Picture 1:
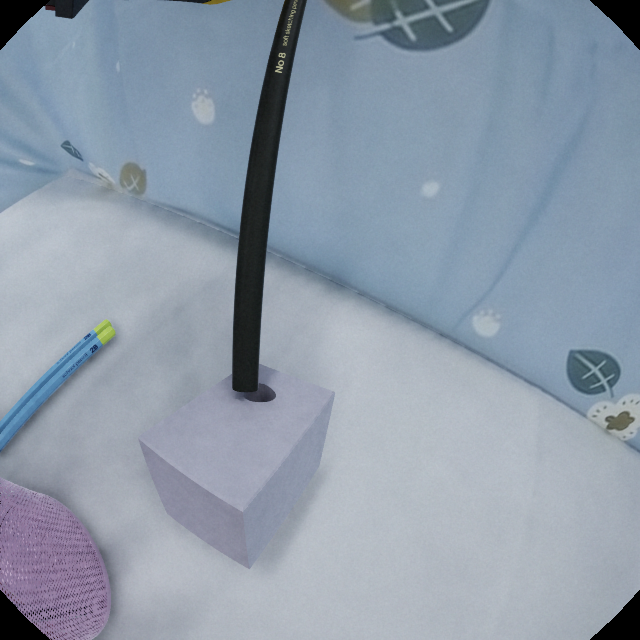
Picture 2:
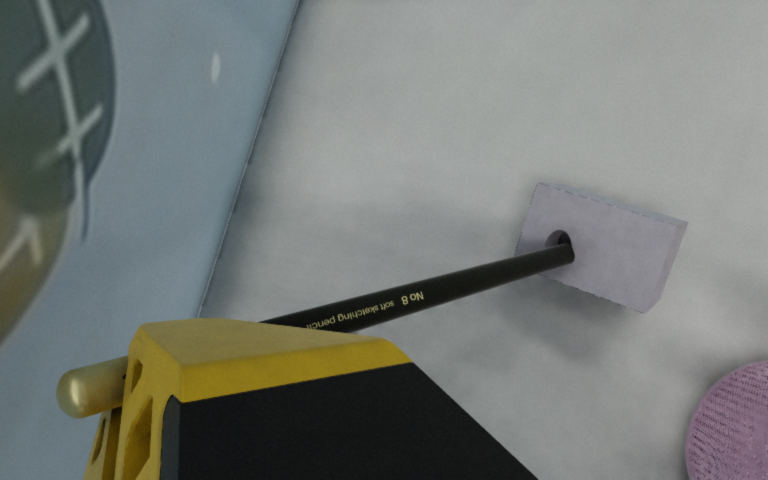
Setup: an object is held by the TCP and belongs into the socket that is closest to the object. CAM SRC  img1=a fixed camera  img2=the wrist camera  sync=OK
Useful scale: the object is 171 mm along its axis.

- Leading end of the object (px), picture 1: (245, 387)
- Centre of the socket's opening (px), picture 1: (259, 392)
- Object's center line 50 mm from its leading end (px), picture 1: (257, 197)
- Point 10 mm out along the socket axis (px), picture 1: (260, 363)
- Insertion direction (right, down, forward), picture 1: [-0.14, 0.93, 0.35]
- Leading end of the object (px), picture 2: (565, 254)
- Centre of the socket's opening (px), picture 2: (558, 243)
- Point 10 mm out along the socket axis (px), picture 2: (550, 245)
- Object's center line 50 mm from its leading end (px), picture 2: (490, 275)
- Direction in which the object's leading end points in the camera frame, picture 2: [0.64, -0.11, 0.76]
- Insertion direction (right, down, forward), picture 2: [0.50, -0.05, 0.87]
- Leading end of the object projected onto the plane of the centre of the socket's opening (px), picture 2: (567, 253)
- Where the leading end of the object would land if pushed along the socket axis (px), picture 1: (245, 396)

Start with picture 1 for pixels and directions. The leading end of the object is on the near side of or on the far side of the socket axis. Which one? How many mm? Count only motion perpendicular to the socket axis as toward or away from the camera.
Near side, 2.1 mm

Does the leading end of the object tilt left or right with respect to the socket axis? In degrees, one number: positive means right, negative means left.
+0.4

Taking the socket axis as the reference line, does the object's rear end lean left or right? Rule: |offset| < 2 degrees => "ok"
ok

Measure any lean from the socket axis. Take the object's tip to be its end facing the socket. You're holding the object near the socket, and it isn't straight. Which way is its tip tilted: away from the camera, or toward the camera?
toward

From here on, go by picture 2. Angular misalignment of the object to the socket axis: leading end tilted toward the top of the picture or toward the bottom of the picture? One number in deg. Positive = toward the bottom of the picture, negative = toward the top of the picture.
-0.5

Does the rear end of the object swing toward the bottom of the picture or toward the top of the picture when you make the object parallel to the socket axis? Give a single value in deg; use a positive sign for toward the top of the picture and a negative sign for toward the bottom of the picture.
+0.5
